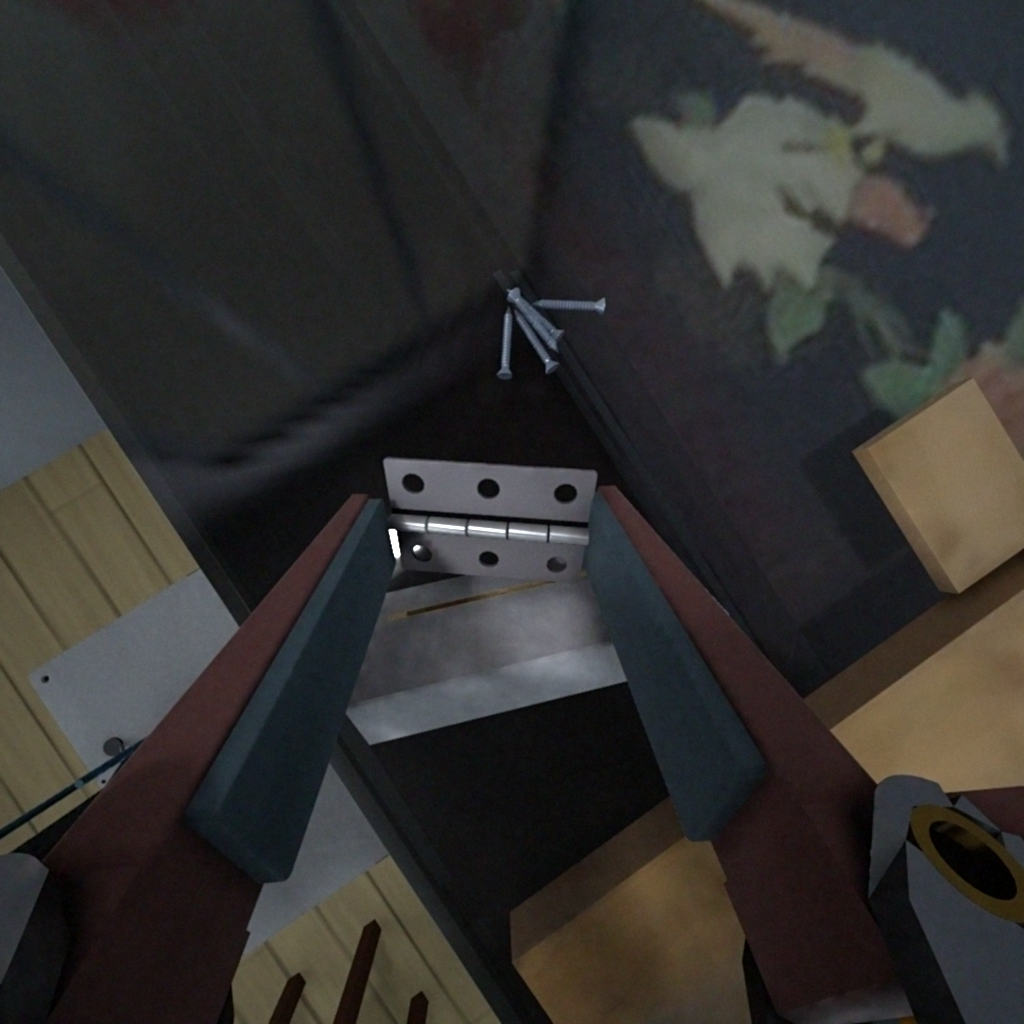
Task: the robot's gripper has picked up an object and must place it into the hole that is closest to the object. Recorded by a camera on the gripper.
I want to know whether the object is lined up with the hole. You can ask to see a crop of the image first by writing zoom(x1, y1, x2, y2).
zoom(370, 420, 660, 710)
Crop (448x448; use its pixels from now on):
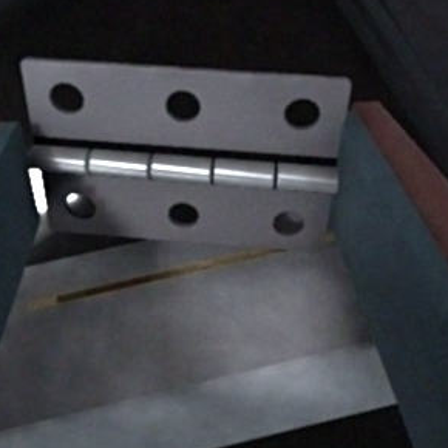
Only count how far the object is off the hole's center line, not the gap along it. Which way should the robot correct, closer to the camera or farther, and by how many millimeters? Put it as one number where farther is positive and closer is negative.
-0.7 mm
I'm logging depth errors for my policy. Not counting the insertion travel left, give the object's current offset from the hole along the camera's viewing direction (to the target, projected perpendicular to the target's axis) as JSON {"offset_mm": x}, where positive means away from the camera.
{"offset_mm": 0.7}
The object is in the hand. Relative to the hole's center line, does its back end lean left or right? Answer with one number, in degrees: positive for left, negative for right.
-11
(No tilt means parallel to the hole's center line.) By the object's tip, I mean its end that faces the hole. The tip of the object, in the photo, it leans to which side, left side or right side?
left
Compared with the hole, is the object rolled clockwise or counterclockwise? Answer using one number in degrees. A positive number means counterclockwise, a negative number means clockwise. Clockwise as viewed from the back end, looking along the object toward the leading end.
-14
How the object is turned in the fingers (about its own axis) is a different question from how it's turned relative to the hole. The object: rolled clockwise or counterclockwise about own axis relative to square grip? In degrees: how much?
9° clockwise
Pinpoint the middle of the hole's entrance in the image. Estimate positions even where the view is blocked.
(190, 269)
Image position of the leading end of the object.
(184, 239)
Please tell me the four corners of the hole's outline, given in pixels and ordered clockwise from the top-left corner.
(56, 296), (319, 235), (323, 242), (55, 304)
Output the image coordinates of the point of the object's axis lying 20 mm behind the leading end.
(183, 144)
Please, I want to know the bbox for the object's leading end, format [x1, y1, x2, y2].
[48, 226, 322, 253]
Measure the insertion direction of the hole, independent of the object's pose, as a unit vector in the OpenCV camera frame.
[0.16, 0.84, 0.52]
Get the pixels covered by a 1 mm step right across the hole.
5.5
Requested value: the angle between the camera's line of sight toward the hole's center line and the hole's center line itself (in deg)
46
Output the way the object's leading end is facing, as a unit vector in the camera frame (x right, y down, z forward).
[-0.03, 0.86, 0.52]
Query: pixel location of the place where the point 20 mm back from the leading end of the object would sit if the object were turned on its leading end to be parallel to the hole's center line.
(159, 146)
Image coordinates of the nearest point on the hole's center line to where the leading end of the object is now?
(183, 242)
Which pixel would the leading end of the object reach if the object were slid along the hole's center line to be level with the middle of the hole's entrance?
(190, 266)
